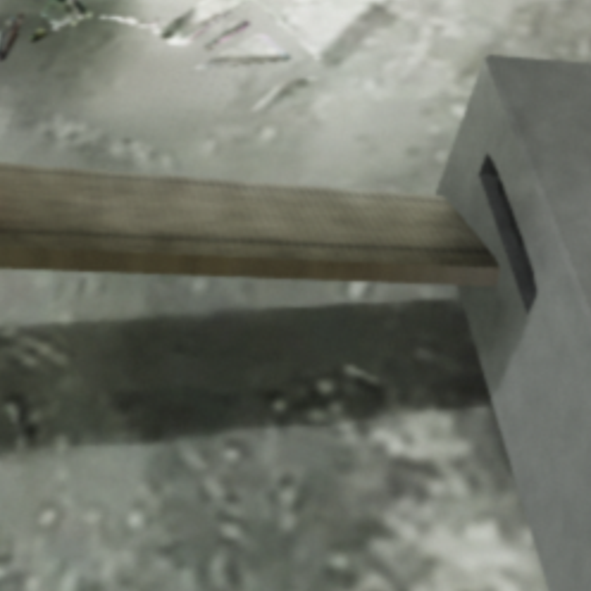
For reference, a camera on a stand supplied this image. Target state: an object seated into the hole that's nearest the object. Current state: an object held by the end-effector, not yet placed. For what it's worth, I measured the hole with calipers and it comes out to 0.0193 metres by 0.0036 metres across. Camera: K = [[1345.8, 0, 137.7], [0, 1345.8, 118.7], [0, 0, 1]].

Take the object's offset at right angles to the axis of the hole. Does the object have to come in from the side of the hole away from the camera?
No
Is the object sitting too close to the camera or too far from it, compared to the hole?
Too close
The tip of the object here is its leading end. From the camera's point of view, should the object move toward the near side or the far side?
Toward the far side.
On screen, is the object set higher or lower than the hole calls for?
lower
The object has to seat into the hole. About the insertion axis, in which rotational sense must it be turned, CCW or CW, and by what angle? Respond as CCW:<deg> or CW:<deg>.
CW:21
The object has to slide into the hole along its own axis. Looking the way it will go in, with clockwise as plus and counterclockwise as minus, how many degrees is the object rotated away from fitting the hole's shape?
-21°
